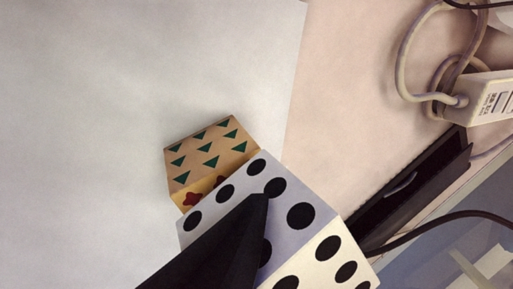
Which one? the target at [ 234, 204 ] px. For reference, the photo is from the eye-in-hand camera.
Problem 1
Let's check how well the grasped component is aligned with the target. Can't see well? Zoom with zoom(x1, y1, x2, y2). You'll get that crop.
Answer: zoom(100, 49, 340, 289)
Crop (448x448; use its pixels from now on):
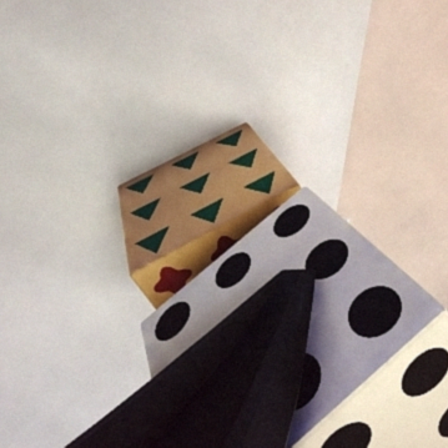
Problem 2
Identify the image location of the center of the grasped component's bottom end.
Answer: (278, 308)
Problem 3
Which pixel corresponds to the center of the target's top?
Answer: (251, 289)
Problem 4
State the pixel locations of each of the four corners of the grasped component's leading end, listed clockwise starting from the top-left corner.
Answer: (137, 322), (304, 182), (387, 297), (256, 412)
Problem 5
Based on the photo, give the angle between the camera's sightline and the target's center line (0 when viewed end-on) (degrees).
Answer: 44
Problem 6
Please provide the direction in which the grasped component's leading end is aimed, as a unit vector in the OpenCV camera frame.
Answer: [-0.40, -0.36, 0.84]
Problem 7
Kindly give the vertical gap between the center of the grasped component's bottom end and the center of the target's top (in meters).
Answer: 0.0166
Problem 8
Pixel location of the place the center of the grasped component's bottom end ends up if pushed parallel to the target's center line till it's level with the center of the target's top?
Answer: (260, 274)
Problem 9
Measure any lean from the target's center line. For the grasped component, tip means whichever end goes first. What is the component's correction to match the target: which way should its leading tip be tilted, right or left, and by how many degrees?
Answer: Right, 3 degrees
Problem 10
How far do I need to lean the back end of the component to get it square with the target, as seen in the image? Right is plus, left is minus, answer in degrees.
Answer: -3°
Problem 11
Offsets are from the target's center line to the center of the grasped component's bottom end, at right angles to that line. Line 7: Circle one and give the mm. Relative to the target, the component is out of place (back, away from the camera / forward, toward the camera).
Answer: Forward, toward the camera, 4.1 mm
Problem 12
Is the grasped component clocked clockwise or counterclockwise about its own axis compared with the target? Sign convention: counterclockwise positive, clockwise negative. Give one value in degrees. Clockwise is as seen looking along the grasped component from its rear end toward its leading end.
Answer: +12
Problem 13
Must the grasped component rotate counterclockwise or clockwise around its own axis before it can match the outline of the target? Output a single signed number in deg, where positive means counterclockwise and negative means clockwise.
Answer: -12
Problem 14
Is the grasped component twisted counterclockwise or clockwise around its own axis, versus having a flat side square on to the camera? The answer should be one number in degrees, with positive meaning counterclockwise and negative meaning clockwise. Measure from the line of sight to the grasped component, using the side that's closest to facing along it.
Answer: +9
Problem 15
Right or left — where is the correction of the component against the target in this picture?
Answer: Left
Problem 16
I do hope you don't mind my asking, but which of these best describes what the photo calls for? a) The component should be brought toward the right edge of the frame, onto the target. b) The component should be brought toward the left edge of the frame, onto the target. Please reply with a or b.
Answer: b
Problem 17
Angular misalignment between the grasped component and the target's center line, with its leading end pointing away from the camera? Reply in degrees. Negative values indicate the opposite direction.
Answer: +4
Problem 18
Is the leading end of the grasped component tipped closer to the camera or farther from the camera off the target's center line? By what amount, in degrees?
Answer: 4° farther
